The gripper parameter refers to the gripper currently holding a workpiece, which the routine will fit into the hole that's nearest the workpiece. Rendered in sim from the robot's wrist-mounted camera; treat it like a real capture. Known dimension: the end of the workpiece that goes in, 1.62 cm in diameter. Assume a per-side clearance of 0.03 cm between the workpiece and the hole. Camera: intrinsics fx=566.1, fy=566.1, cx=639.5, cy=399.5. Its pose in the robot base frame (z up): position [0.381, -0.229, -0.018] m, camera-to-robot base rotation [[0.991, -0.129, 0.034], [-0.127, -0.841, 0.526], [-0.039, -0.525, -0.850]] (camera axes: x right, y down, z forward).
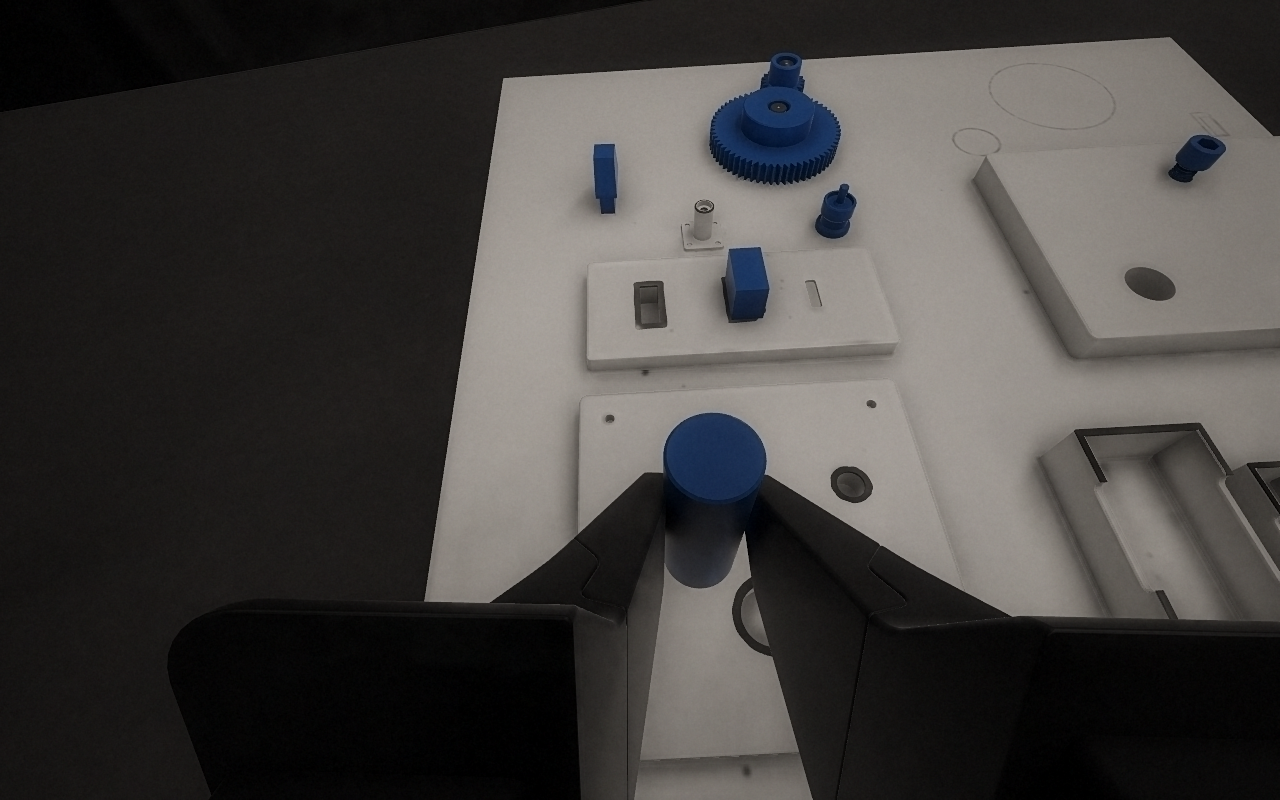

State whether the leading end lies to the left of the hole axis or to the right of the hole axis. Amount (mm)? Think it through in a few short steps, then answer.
Leading end at (698, 553), hole at (771, 614)
Gap along the axis ≈ 39.7 mm
Pushed straight in, it lands at (691, 593)
Its miss has a component of 78.0 px to the left
Scale that way ≈ 3.51 px/mm
Offset = 78.0 / 3.51 = 22.2 mm
Answer: 22.2 mm left

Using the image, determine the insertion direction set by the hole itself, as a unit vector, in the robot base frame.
[0.00, 0.00, -1.00]

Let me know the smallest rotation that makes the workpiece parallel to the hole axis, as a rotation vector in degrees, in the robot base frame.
[1, 0, 0]

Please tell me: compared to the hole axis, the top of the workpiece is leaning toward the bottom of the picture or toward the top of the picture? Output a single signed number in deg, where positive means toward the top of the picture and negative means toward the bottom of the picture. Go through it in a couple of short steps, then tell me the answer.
Leading end at (698, 553)
30 mm back along its center line: (706, 502)
If it were straight, that would be at (706, 505)
The difference has a component of 2.6 px toward the top of the picture
At about 5.12 px/mm, that's 2.6 / 5.12 = 0.5 mm
Its top leans asin(0.5 / 30) = 1° that way, so its leading end points toward the bottom of the picture
Answer: 1

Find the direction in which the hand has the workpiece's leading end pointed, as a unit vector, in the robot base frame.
[0.00, -0.02, -1.00]

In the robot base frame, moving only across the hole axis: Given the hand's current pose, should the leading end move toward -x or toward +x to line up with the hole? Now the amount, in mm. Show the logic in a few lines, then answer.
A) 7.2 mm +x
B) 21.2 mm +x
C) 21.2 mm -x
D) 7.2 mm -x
Move to the right ≈ 22.2 mm, along [0.99, -0.13, 0.00]
Move toward the bottom of the picture ≈ 5.9 mm, along [-0.13, -0.99, 0.00]
x: 22.2 × 0.99 + 5.9 × -0.13 = 21.2 mm
Answer: B

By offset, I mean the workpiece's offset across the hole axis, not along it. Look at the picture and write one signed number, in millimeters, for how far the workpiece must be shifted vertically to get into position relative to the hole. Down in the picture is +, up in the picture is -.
+5.9 mm

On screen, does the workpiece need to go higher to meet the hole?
No

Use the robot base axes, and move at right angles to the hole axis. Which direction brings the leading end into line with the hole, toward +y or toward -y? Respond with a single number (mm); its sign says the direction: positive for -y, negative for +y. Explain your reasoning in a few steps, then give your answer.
Move to the right ≈ 22.2 mm, along [0.99, -0.13, 0.00]
Move toward the bottom of the picture ≈ 5.9 mm, along [-0.13, -0.99, 0.00]
y: 22.2 × -0.13 + 5.9 × -0.99 = -8.7 mm
Answer: 8.7

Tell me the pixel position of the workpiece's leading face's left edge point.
(663, 553)

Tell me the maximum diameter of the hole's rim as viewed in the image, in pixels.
66

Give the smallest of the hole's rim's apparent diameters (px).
59

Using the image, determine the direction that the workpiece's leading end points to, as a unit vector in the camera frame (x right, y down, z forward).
[0.04, 0.54, 0.84]

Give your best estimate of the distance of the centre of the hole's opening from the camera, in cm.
17.5 cm
